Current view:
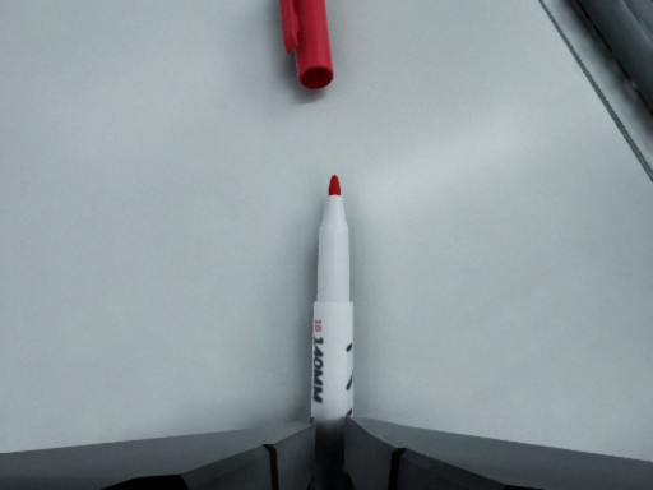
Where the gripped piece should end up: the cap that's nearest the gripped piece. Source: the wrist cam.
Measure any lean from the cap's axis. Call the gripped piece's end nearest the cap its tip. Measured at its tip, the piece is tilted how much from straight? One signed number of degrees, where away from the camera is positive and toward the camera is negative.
+4°
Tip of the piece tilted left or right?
Right
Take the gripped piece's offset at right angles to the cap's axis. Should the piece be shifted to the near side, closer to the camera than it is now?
No
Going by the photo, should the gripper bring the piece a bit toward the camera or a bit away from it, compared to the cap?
A bit away from the camera, 2.7 mm.
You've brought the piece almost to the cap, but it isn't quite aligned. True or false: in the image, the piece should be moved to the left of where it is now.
True
